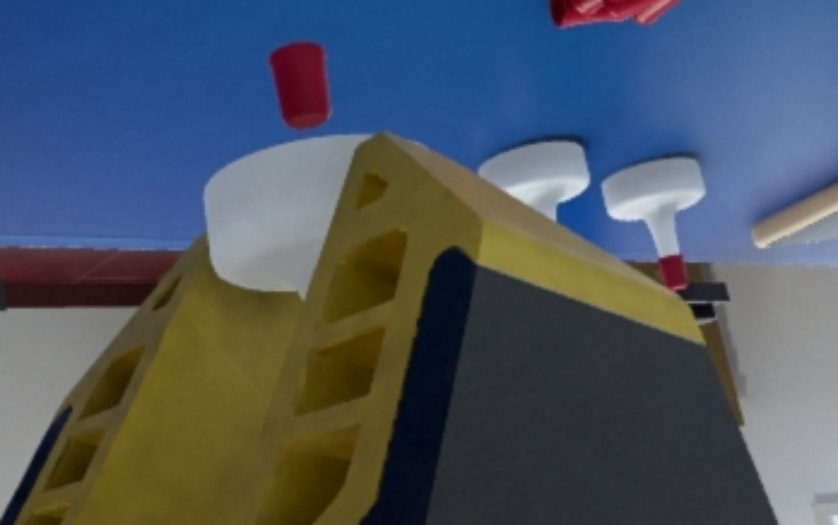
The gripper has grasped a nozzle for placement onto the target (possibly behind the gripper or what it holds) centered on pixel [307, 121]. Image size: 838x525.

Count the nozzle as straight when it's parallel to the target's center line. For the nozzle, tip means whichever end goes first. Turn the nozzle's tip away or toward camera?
toward
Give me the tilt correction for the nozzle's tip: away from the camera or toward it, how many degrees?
Toward the camera, 2°
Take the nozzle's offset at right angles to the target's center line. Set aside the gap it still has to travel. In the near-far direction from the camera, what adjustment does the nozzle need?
Move it farther from the camera.
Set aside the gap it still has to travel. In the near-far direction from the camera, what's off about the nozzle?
It's too near the camera.
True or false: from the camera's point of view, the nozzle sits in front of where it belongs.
True
